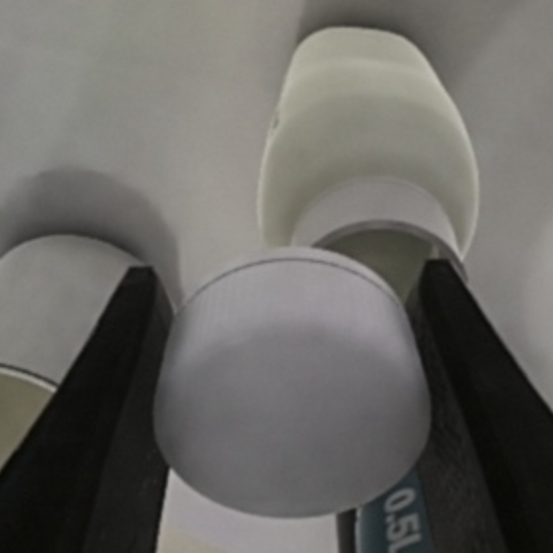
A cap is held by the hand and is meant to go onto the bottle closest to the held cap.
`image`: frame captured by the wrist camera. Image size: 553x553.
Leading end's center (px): (290, 355)
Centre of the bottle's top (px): (376, 302)
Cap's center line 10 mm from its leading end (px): (292, 396)
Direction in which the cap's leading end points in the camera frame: [-0.02, -0.54, 0.84]
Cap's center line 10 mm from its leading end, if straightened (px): (286, 397)
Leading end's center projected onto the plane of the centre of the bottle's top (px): (296, 299)
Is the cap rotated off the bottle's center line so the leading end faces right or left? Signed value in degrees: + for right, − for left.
-4
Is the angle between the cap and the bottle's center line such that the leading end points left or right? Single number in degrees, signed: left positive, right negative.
+4
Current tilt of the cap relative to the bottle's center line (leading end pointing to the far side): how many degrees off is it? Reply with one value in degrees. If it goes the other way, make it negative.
+1
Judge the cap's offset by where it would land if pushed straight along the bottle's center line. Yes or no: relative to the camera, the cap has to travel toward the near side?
No
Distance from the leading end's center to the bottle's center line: 15 mm
